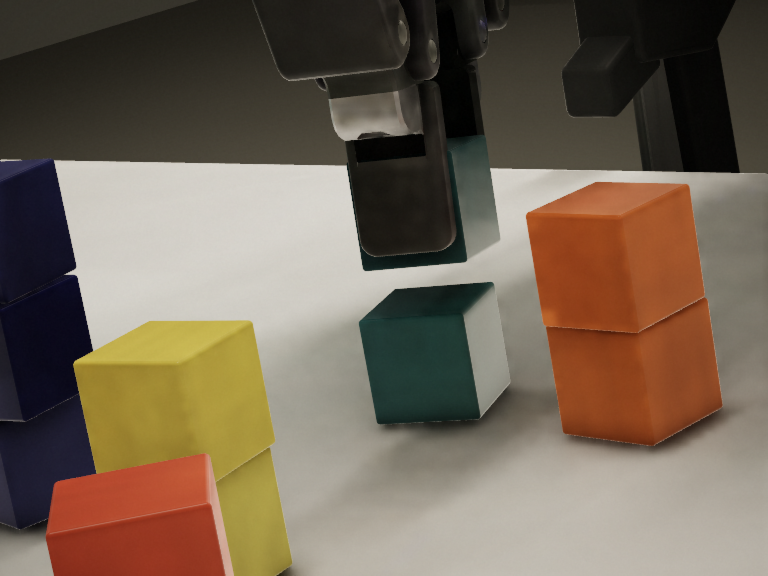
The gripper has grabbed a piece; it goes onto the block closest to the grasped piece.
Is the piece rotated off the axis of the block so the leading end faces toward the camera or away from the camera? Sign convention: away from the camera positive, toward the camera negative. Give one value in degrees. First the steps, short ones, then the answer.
If it were straight, the piece would be seen about 76° from end-on
It's seen about 81° from end-on
Its top leans 81 - 76 = 5° away from the camera, so its leading end points toward the camera
Answer: -5
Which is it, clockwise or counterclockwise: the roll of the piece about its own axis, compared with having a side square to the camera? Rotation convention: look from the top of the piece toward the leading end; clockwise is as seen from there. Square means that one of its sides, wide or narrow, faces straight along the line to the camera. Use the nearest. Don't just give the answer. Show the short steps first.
Across its leading end, its midline runs from (381, 261) to (484, 252)
Square to the camera, that would run from (378, 265) to (487, 248)
So it's rolled about 21° clockwise
Answer: clockwise
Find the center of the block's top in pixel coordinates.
(426, 300)
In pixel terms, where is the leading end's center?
(432, 256)
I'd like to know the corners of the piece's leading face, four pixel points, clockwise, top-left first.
(362, 272), (401, 250), (502, 241), (466, 263)
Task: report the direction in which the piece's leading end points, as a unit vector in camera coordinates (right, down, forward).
[0.15, 0.97, 0.16]
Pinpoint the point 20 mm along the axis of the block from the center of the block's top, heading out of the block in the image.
(412, 217)
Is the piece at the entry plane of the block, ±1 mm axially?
no
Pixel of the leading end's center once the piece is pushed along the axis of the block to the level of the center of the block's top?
(439, 297)
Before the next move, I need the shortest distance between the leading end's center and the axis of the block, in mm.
3.3
